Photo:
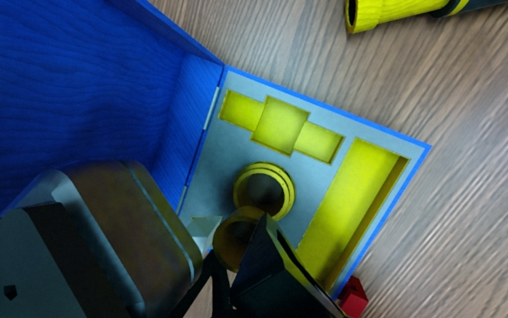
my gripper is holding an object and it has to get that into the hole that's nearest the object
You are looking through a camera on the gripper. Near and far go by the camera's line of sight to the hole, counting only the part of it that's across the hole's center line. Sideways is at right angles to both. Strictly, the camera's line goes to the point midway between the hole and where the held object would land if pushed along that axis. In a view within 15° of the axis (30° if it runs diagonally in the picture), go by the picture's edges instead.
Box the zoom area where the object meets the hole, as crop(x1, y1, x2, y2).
crop(190, 130, 320, 260)
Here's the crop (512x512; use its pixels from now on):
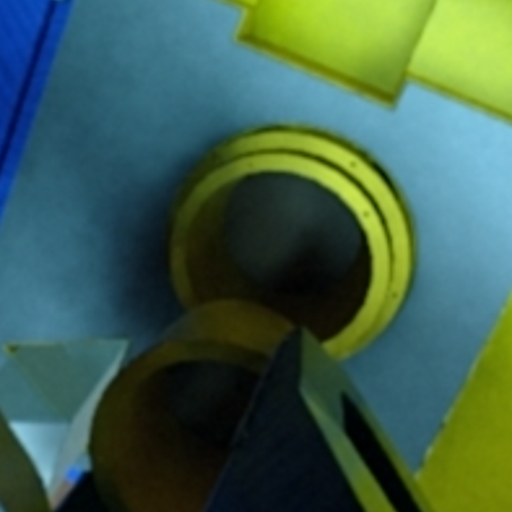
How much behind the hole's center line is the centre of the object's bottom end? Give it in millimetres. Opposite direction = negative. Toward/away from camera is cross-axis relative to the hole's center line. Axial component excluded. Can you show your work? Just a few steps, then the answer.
Leading end at (235, 377), hole at (277, 262)
Gap along the axis ≈ 19.5 mm
Pushed straight in, it lands at (252, 335)
Its miss has a component of 76.5 px away from the viewer
Scale that way ≈ 4.03 px/mm
Offset = 76.5 / 4.03 = 19.0 mm
So: 19.0
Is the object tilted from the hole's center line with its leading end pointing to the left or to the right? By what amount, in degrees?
Left, 2°
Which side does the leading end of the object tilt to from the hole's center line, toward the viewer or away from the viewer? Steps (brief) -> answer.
If it were straight, the object would be seen about 31° from end-on
It's seen about 28° from end-on
Its rear end leans 31 - 28 = 3° toward the viewer, so its leading end points away from the viewer
So: Away
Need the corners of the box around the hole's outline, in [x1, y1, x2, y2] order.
[184, 169, 373, 350]
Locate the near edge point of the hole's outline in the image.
(311, 176)
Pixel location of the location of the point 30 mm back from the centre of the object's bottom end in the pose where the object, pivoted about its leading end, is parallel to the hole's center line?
(200, 464)
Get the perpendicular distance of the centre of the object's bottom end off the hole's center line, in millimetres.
19.0 mm
